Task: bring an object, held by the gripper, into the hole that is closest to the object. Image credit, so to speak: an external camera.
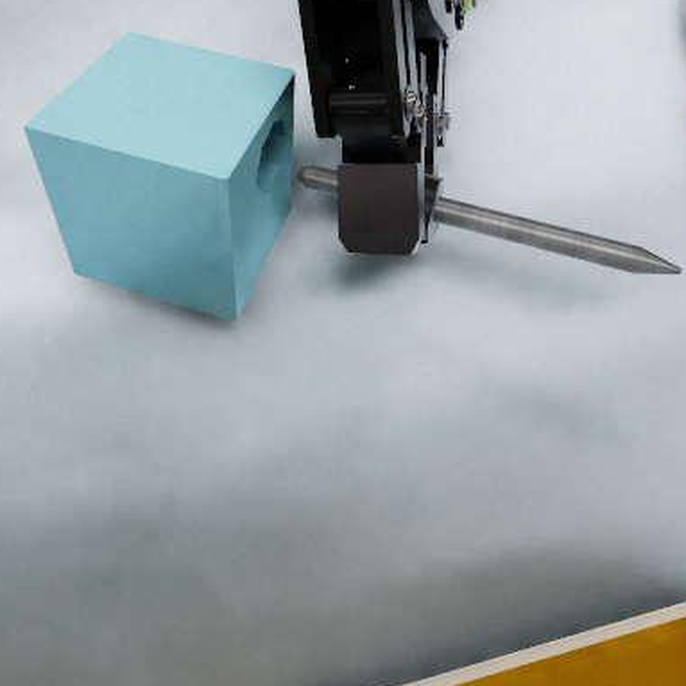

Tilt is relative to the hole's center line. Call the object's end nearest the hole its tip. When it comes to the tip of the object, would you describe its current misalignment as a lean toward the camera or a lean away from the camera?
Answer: Away
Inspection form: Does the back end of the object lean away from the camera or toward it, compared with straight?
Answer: The back end leans 8° toward the camera.
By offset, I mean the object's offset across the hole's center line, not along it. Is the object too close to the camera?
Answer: No.
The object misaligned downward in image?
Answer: Yes
